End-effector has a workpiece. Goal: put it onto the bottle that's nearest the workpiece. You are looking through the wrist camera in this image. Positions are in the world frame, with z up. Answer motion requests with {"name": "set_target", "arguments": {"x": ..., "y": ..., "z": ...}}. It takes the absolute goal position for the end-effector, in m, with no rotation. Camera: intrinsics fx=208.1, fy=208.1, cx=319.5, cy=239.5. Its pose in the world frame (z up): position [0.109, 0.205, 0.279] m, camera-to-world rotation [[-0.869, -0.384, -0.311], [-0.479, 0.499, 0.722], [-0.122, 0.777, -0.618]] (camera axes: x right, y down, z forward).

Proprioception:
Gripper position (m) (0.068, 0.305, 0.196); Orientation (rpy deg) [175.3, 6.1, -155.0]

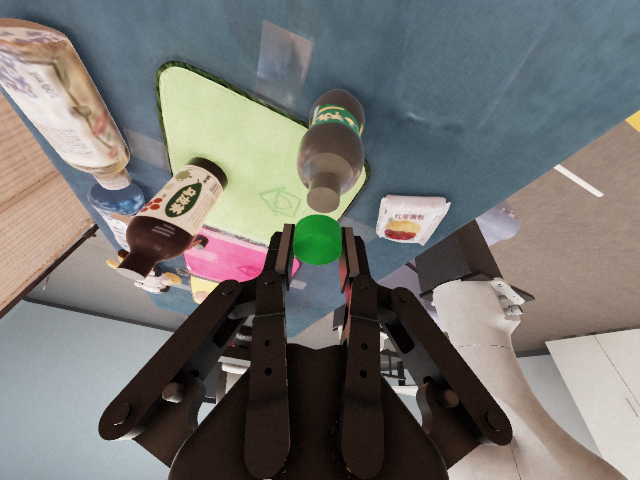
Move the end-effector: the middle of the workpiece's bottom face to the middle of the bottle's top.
{"name": "set_target", "arguments": {"x": 0.067, "y": 0.307, "z": 0.164}}
